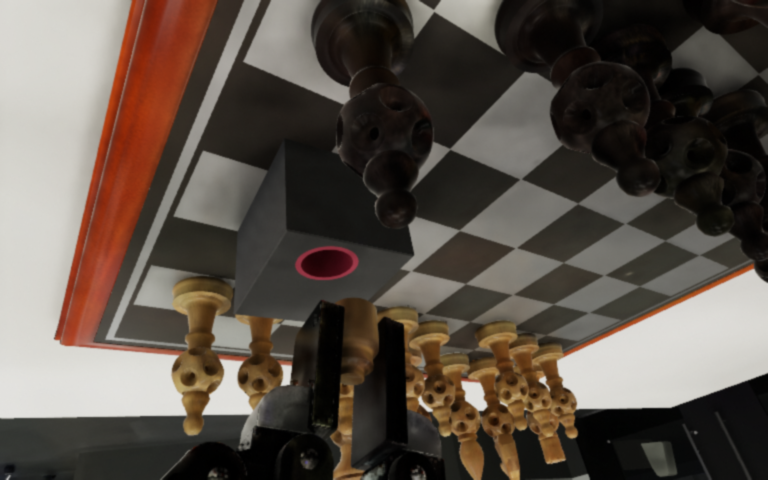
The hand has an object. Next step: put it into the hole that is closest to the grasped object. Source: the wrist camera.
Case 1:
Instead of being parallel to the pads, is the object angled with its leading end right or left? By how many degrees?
0°
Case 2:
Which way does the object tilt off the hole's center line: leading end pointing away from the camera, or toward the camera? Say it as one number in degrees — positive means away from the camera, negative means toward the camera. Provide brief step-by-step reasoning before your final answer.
If it were straight, the object would be seen about 64° from end-on
It's seen about 56° from end-on
Its tail end leans 64 - 56 = 8° toward the camera, so its leading end points away from the camera
So: 8
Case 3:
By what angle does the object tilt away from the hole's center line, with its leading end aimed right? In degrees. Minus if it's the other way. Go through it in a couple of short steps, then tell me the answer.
Leading end at (353, 309)
20 mm back along its center line: (351, 368)
If it were straight, that would be at (360, 372)
The difference has a component of 9.2 px left
At about 3.51 px/mm, that's 9.2 / 3.51 = 2.6 mm
Its tail end leans asin(2.6 / 20) = 7° that way, so its leading end points right
So: 7
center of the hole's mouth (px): (327, 264)
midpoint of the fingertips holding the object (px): (347, 329)
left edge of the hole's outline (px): (301, 266)
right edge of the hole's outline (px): (353, 261)
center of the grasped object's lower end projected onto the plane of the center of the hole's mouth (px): (348, 262)
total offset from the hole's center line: 7.1 mm
